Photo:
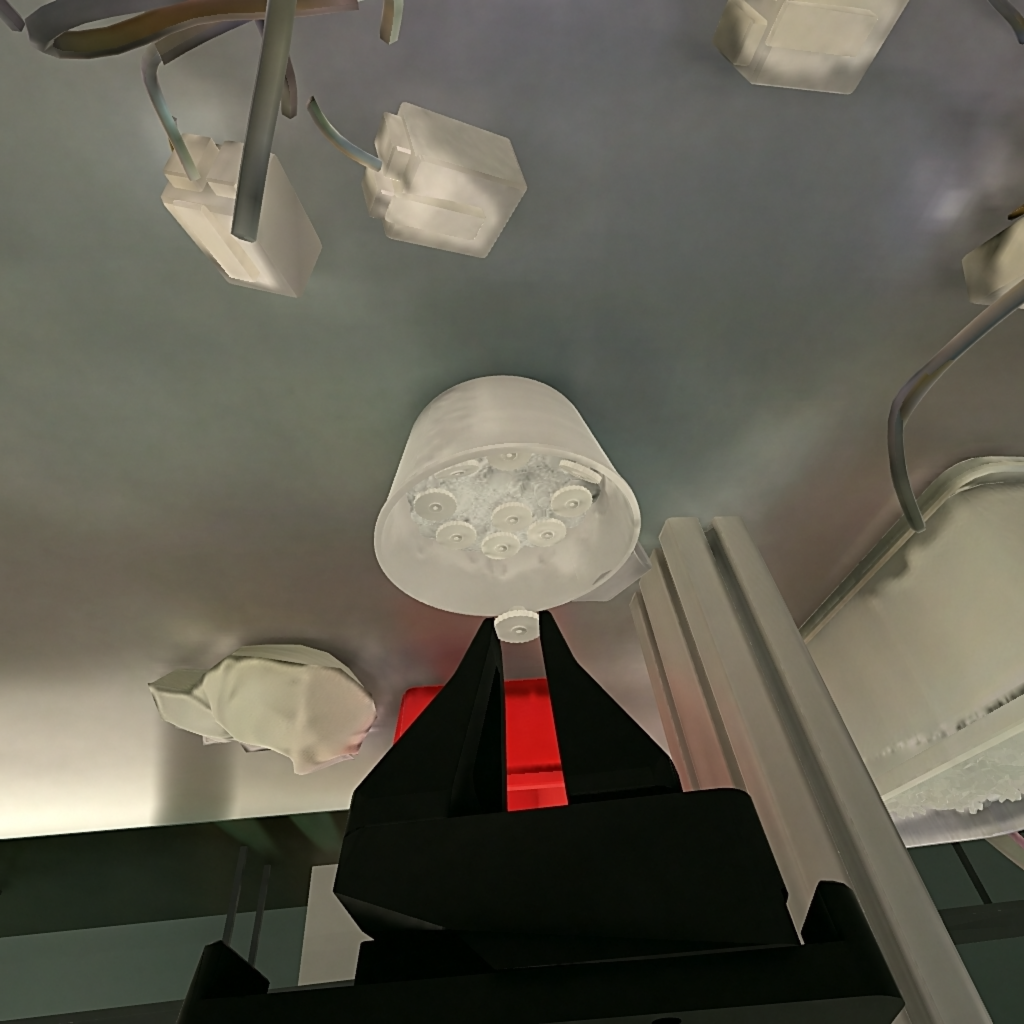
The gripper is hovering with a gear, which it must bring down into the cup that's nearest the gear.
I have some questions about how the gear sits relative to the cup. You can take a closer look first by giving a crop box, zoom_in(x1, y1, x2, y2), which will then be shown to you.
zoom_in(200, 210, 700, 710)
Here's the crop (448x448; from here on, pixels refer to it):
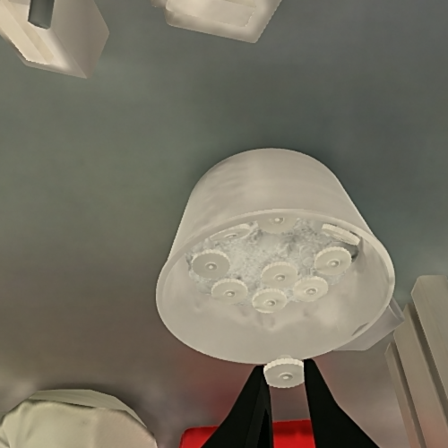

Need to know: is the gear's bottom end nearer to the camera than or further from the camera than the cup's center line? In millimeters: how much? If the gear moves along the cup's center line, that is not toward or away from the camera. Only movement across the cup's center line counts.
nearer, 3.6 mm

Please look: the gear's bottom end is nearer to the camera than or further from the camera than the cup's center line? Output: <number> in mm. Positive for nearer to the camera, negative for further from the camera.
3.6

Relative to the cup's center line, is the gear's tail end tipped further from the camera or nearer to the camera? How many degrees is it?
nearer, 1°

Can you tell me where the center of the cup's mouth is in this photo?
x=277, y=301

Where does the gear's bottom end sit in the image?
x=284, y=358

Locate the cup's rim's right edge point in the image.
x=388, y=288

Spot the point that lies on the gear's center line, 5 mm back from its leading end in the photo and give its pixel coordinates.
x=285, y=371

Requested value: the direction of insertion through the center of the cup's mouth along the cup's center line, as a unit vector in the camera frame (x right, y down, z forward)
[-0.10, -0.74, 0.66]

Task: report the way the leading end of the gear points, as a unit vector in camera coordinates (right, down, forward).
[-0.06, -0.73, 0.68]

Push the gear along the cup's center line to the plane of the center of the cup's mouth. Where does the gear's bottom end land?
x=276, y=296

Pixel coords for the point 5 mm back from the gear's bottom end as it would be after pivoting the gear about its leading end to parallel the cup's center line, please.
x=285, y=371
